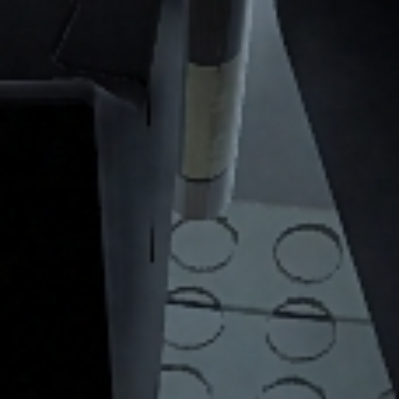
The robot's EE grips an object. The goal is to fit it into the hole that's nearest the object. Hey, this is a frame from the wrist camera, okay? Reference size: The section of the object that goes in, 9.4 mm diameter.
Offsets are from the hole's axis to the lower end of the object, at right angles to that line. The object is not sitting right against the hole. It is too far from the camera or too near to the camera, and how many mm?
Too far from the camera, by 4.1 mm.

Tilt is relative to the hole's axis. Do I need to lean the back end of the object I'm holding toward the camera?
No.
